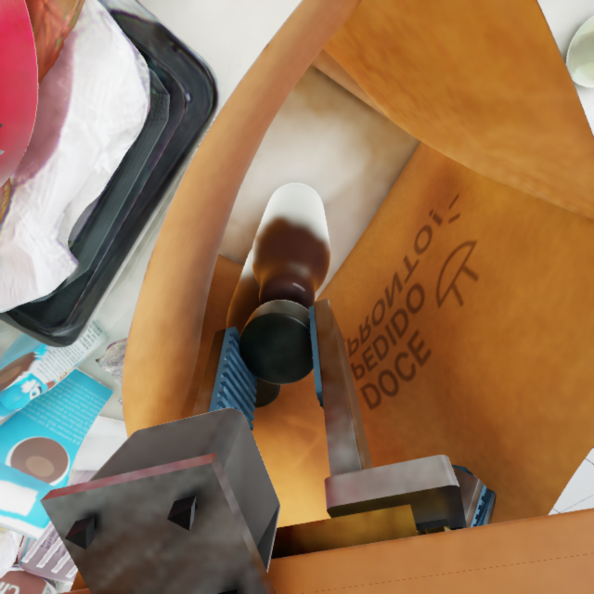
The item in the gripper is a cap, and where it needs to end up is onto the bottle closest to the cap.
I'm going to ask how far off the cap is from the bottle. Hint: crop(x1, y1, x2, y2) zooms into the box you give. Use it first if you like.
crop(240, 280, 360, 400)
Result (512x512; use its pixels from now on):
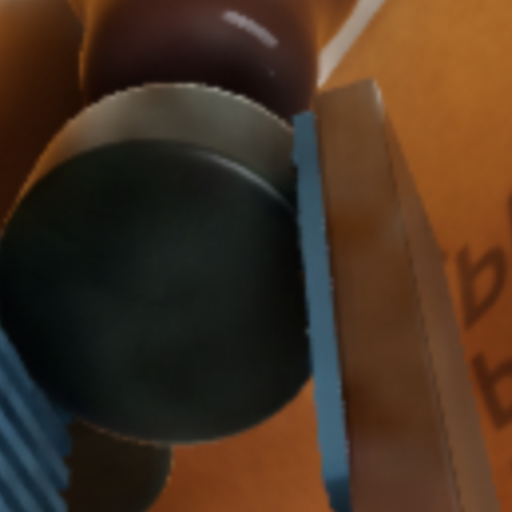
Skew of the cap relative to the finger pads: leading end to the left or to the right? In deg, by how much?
2° right
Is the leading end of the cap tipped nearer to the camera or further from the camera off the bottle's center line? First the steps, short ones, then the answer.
Leading end at (183, 228)
10 mm back along its center line: (168, 277)
If it were straight, that would be at (177, 288)
The difference has a component of 9.2 px nearer to the camera
At about 8.75 px/mm, that's 9.2 / 8.75 = 1.1 mm
Its tail end leans asin(1.1 / 10) = 6° that way, so its leading end points further from the camera
Answer: further
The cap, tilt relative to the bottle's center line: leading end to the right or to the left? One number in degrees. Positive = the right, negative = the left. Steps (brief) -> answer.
Leading end at (183, 228)
10 mm back along its center line: (168, 277)
If it were straight, that would be at (177, 288)
The difference has a component of 10.7 px to the left
At about 10.71 px/mm, that's 10.7 / 10.71 = 1.0 mm
Its tail end leans asin(1.0 / 10) = 6° that way, so its leading end points to the right
Answer: 6
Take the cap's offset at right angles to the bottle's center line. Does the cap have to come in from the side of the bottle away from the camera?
Yes
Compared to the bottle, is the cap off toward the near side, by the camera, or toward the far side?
Toward the far side, 3.2 mm.
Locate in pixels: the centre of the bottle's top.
(196, 112)
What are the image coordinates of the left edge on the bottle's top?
(98, 103)
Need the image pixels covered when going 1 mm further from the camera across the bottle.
8.0
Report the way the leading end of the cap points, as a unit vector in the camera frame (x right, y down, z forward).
[0.11, -0.36, 0.93]
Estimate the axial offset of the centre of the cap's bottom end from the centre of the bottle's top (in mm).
17.8
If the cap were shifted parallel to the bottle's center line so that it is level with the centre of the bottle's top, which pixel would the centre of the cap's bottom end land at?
(191, 137)
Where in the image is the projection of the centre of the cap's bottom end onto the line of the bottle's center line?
(188, 201)
